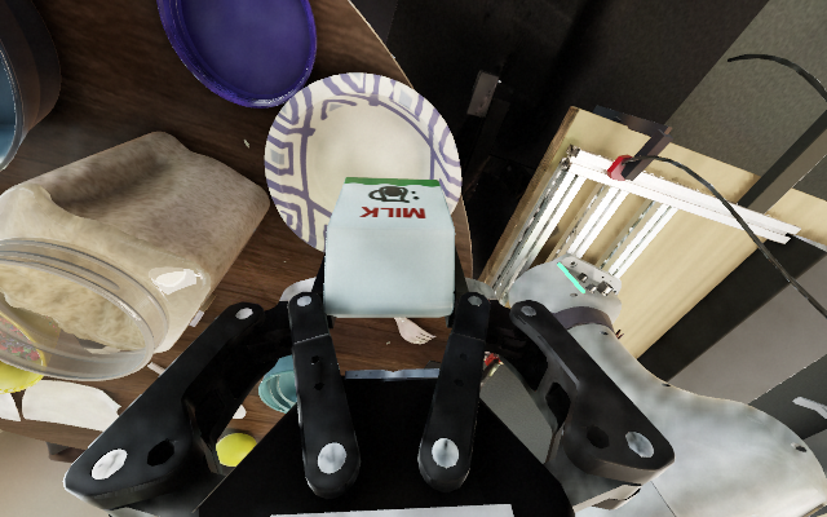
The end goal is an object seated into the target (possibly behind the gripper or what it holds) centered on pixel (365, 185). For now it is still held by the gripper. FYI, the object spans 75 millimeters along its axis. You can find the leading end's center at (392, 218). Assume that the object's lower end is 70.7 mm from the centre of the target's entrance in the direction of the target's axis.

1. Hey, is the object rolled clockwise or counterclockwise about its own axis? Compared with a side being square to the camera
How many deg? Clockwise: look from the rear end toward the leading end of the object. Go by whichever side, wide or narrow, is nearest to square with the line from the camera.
clockwise, 1°

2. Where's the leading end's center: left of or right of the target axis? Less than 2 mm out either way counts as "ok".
right

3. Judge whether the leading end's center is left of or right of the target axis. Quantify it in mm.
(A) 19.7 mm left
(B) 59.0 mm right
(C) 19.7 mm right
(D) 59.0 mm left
C

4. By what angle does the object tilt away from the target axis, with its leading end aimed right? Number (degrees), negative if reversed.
0

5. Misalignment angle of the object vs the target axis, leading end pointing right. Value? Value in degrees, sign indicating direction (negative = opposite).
0

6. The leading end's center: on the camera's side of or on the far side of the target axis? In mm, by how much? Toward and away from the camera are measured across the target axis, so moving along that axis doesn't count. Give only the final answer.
camera's side, 11.0 mm

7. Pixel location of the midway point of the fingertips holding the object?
(391, 257)

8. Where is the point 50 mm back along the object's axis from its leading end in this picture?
(391, 270)

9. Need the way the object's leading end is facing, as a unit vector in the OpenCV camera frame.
[-0.05, -0.58, 0.81]

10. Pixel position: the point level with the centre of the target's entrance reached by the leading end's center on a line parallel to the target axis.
(392, 175)
